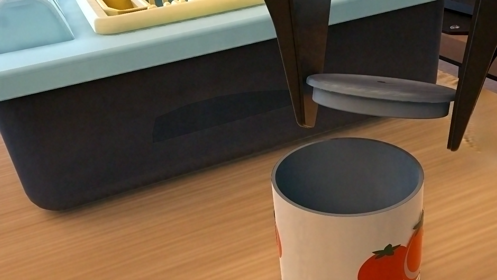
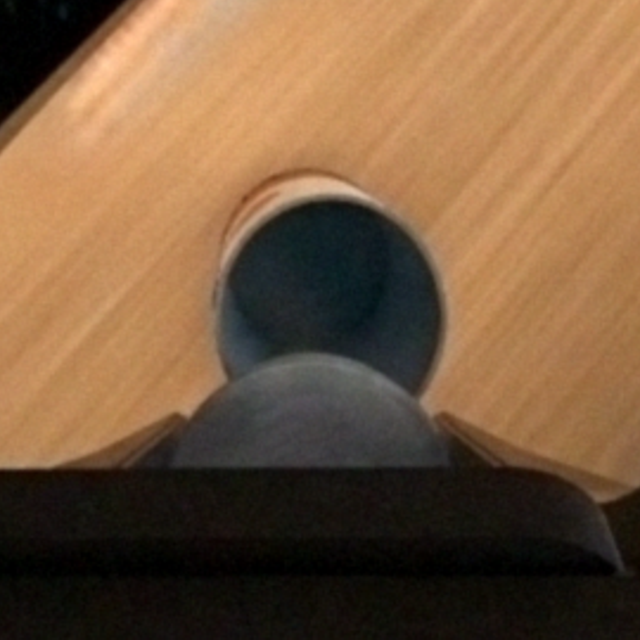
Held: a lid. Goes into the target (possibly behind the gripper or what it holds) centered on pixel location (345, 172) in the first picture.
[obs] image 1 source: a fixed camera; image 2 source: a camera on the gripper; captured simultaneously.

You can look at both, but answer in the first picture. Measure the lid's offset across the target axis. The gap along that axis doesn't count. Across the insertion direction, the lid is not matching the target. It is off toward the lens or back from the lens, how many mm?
Back from the lens, 19 mm.

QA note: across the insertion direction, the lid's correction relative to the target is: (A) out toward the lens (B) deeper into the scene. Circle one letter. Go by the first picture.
A

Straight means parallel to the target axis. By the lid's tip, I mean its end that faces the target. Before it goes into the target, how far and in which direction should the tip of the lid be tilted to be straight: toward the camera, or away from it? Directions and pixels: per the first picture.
16° away from the camera

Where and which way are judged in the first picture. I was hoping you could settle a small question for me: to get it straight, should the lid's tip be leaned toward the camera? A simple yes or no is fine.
No

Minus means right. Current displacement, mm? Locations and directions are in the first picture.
-10 mm

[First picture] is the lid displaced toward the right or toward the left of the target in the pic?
toward the right

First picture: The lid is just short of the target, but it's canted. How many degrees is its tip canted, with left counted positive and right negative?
+8°

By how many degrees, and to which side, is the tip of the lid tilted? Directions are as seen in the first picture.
8° to the left

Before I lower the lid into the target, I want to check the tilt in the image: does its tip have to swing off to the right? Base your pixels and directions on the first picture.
Yes
